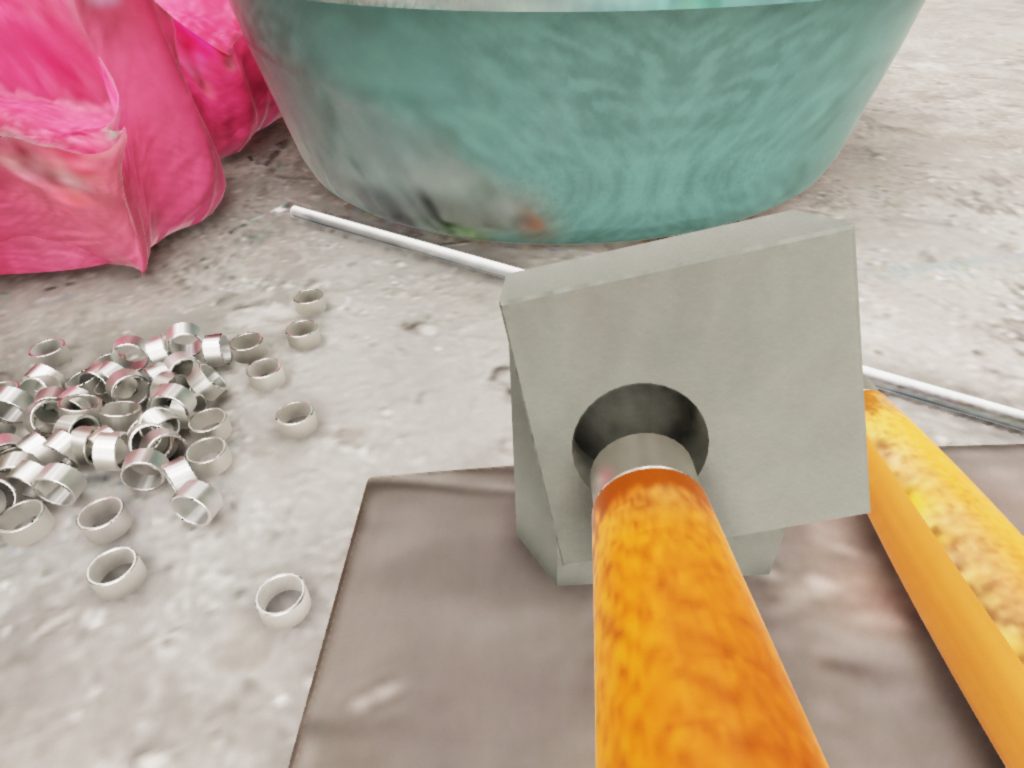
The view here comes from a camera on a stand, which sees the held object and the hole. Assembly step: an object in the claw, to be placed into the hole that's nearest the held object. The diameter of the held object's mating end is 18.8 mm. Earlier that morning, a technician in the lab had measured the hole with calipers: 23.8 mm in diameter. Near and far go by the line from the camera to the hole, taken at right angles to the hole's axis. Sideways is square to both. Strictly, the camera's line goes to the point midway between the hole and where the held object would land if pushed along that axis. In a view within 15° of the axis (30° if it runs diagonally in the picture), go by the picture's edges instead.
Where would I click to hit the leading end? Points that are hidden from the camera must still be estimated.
[640, 468]
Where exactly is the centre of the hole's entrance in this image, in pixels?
[640, 446]
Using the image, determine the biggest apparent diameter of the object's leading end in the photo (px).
101 px
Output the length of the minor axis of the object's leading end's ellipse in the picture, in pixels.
77 px
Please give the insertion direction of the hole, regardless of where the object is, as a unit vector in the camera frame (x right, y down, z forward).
[0.04, -0.34, 0.94]
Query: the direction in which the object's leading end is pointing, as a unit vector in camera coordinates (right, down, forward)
[0.03, -0.52, 0.85]
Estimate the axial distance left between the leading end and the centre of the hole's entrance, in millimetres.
3.1 mm
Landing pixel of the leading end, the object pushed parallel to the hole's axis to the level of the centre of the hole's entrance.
[637, 460]
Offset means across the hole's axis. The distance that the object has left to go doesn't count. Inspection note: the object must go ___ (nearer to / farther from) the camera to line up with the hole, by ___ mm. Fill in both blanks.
Nearer to, 2.4 mm
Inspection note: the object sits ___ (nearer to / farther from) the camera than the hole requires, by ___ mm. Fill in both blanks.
Farther from, 2.4 mm
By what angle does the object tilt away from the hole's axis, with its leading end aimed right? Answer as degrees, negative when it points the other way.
3.6
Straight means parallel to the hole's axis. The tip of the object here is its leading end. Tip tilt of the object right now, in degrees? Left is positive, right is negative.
-3.6°
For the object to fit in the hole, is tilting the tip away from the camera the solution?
Yes
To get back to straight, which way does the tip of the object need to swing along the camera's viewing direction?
Away from the camera
